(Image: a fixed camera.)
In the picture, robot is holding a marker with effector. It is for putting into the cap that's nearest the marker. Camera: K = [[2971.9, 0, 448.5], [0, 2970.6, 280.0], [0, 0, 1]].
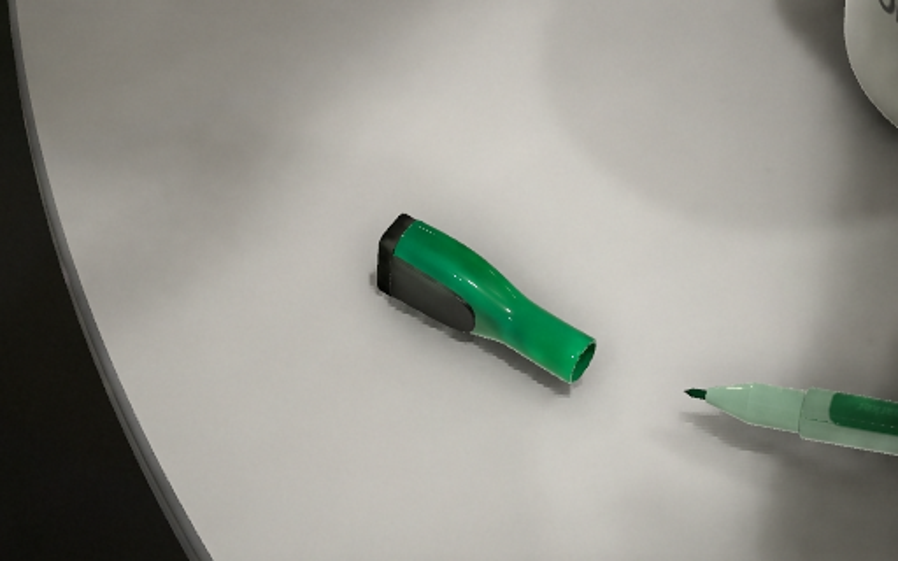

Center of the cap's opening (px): (583, 362)
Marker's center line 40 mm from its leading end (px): (882, 425)
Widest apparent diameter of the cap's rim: 44 px
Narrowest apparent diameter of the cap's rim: 11 px
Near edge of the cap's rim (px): (578, 359)
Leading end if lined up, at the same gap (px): (671, 413)
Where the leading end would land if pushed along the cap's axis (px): (593, 340)
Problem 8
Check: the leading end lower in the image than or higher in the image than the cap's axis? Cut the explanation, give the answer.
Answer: Higher
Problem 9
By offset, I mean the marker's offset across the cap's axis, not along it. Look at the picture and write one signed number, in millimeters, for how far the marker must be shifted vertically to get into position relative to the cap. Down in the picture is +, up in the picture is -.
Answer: +4.9 mm
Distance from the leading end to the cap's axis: 5.1 mm
